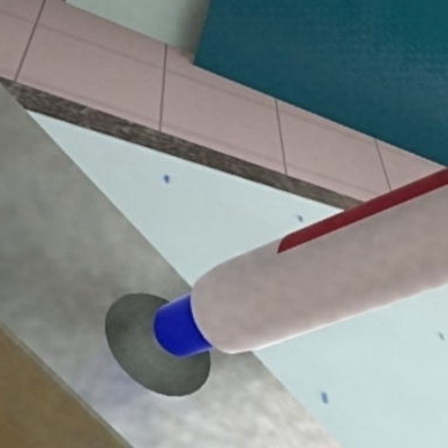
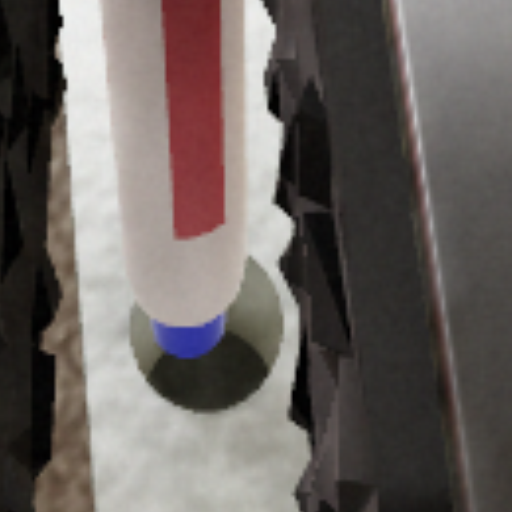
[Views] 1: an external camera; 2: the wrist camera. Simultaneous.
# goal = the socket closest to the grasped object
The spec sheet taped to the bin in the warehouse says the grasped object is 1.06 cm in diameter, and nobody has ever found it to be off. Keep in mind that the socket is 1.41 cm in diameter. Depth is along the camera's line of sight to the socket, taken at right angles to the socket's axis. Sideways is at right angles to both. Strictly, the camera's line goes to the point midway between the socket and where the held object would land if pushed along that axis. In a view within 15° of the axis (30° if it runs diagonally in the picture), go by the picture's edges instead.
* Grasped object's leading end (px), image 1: (171, 332)
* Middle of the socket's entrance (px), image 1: (160, 343)
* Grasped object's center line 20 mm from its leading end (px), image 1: (299, 283)
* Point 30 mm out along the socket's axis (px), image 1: (324, 207)
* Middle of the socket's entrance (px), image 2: (206, 323)
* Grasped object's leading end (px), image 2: (189, 325)
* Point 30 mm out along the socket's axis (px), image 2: (203, 199)
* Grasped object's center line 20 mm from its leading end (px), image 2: (182, 189)
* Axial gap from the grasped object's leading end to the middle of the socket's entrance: 1 mm
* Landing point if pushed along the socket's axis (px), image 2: (189, 329)
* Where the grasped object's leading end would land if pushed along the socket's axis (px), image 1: (166, 336)
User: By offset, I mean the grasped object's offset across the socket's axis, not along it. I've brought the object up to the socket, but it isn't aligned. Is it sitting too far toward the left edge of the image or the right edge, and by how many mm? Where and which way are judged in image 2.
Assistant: The left edge, 2 mm
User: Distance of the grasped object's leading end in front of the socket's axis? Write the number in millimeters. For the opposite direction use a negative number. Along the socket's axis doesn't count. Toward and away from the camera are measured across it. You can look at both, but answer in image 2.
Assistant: 0
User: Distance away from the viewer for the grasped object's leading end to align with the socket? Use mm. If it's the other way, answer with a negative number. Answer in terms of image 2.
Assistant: 0
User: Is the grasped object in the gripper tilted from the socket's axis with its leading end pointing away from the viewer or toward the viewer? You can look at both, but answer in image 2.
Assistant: Toward
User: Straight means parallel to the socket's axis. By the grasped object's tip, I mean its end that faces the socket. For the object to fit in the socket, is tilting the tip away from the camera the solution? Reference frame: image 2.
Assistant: Yes
